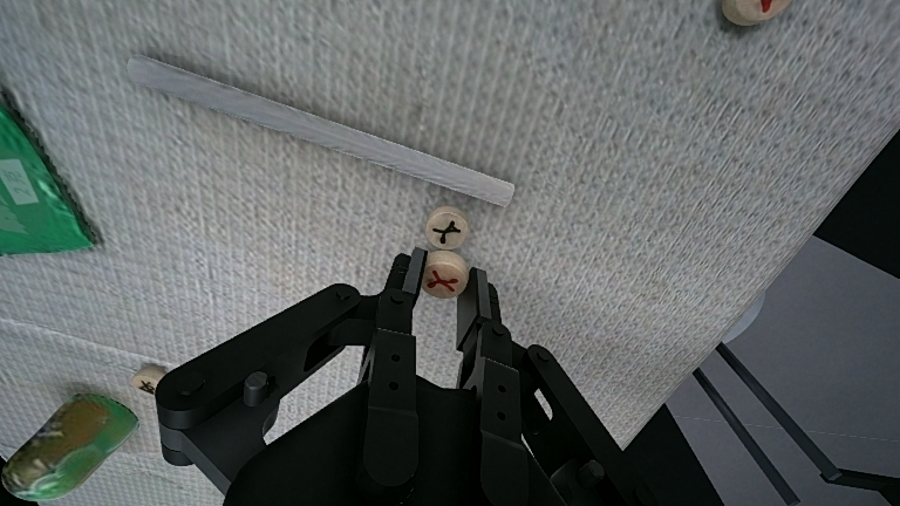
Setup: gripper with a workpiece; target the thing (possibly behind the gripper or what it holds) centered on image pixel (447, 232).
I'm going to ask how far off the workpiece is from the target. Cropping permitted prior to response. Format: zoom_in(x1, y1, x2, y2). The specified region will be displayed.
zoom_in(390, 190, 510, 310)
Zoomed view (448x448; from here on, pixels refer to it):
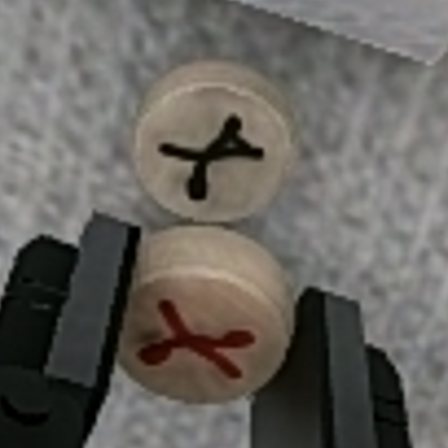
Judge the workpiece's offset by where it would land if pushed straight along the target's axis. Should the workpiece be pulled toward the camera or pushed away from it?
pulled
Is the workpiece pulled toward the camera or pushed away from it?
pushed
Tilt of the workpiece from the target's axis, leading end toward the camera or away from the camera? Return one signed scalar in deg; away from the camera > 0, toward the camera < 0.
-7
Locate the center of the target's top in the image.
(212, 158)
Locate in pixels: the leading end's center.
(203, 289)
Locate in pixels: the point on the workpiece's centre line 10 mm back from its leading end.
(196, 337)
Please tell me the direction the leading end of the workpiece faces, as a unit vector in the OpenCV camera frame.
[0.08, -0.60, 0.80]
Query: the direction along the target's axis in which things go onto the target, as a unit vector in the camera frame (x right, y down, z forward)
[0.03, -0.50, 0.86]
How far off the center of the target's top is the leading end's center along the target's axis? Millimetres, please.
23.2 mm
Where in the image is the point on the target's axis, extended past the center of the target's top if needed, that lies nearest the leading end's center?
(205, 236)
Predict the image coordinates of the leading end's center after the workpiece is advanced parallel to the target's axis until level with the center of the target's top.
(210, 207)
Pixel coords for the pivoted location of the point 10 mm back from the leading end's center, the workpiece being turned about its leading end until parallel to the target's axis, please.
(199, 331)
